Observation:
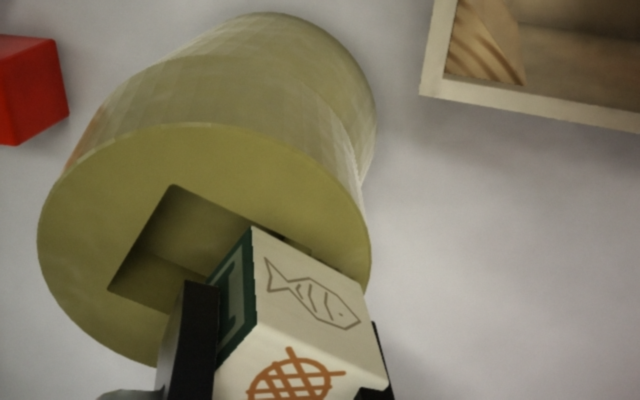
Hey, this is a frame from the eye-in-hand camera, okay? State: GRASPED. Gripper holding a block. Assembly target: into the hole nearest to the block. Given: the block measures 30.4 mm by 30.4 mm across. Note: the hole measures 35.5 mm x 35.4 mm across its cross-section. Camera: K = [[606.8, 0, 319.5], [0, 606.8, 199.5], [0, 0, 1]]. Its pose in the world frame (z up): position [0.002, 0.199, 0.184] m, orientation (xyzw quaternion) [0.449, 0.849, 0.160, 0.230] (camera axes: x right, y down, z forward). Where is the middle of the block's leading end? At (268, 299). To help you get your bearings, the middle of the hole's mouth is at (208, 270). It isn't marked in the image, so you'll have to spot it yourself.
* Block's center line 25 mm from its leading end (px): (275, 385)
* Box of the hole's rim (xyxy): [105, 182, 313, 342]
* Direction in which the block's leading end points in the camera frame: [-0.12, -0.51, 0.85]
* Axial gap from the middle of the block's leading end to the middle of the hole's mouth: 6.5 mm
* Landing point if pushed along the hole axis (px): (269, 280)
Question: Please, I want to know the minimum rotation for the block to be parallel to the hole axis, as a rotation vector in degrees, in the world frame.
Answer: [2, 5, -1]
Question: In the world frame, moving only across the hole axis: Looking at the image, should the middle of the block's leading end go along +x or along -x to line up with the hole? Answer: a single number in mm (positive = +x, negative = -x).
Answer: 3.7
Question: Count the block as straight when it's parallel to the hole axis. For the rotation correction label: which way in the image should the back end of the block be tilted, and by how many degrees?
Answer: Left, 4°
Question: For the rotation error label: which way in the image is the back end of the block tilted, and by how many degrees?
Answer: Right, 4°
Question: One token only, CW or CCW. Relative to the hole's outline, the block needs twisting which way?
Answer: CCW
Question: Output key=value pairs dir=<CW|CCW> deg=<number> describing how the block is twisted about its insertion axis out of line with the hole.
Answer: dir=CW deg=5
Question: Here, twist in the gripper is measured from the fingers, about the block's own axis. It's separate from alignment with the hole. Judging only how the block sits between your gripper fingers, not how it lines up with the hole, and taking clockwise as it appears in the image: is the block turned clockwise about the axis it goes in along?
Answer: Yes
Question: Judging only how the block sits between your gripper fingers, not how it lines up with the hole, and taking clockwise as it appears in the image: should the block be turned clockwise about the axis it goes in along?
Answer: No
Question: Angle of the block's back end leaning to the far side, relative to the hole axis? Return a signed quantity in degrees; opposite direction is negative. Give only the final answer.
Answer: -4
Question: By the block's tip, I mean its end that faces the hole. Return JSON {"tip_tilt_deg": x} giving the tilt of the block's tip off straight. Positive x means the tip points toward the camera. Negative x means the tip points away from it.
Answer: {"tip_tilt_deg": -4}
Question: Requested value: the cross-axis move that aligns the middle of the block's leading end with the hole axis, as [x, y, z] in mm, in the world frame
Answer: [3.7, -13.3, 4.3]
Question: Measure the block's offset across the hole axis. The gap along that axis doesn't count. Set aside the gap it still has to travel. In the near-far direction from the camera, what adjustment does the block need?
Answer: Move it nearer the camera.
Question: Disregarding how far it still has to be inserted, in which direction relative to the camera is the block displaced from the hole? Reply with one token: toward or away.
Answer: away
